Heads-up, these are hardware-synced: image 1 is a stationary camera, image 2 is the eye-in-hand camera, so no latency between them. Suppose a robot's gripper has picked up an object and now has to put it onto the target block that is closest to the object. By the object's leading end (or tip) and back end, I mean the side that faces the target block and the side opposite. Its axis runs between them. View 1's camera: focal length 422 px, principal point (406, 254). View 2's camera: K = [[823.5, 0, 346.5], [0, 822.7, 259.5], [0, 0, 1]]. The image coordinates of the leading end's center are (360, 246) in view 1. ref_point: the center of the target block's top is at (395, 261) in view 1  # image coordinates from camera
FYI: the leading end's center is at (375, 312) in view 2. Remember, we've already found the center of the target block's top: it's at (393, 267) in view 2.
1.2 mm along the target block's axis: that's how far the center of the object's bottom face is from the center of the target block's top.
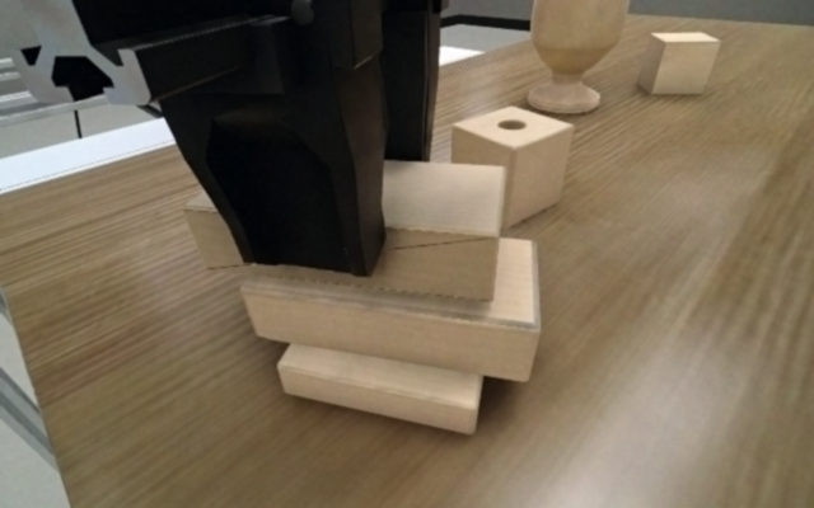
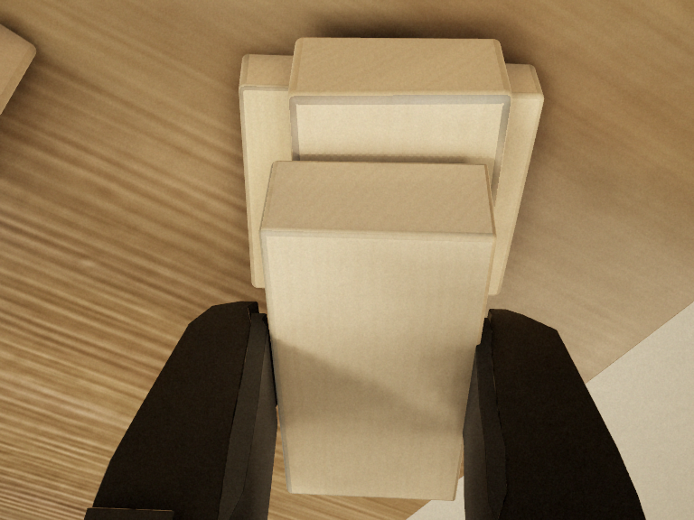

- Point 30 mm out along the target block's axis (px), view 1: (386, 127)
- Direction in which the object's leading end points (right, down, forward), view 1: [0.05, 0.81, 0.58]
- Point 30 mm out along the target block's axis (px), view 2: (398, 430)
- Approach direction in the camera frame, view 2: [0.02, -0.68, 0.73]
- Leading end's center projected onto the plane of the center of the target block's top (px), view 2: (375, 306)
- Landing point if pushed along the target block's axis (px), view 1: (361, 250)
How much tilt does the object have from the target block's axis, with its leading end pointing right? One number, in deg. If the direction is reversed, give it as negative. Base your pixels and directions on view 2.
1.0
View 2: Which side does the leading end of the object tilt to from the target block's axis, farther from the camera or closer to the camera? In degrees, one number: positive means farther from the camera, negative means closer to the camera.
-0.8
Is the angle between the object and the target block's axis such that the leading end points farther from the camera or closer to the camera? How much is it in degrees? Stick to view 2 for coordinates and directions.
Closer, 0.8°
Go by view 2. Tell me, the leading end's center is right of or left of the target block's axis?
Left
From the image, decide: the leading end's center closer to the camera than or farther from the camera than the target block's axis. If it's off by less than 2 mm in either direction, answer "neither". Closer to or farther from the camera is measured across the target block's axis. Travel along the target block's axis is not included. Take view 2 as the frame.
Farther
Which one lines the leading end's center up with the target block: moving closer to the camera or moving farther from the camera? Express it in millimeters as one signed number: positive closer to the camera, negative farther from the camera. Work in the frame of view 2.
9
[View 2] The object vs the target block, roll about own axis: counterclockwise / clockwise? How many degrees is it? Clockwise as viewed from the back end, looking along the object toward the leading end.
Clockwise, 0.3°
